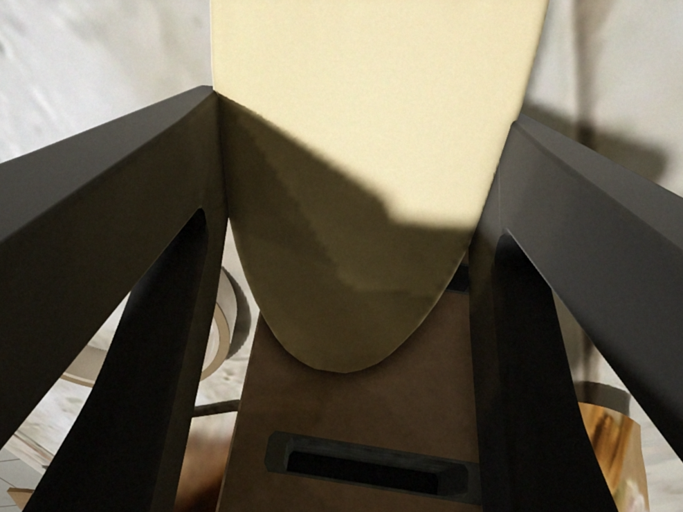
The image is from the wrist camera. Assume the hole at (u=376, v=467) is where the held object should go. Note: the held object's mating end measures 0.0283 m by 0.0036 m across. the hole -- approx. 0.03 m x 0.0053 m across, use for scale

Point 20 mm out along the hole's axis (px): (396, 455)

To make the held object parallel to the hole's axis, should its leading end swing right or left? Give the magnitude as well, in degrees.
Right, 1°
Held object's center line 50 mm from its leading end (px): (365, 89)
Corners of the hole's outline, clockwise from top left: (288, 436), (468, 465), (467, 500), (282, 470)
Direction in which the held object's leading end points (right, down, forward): [-0.08, 0.71, 0.70]

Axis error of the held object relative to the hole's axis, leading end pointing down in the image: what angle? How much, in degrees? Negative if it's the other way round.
21

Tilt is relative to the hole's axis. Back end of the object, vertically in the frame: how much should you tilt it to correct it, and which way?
21°, down
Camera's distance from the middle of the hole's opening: 9.6 cm
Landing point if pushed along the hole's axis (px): (330, 368)

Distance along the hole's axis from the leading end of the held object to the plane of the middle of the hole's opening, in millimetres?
Can't tell exactly from nearly end-on: roughly 0 to 5 mm. A side view would help.
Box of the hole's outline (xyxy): [282, 436, 468, 500]

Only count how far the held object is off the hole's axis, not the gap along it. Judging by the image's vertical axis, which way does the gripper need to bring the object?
Down

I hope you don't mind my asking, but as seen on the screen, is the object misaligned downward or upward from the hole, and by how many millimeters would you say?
Upward, 16.2 mm
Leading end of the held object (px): (331, 364)

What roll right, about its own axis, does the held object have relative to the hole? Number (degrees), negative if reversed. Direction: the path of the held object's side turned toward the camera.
0
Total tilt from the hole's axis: 21°
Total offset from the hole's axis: 17.9 mm
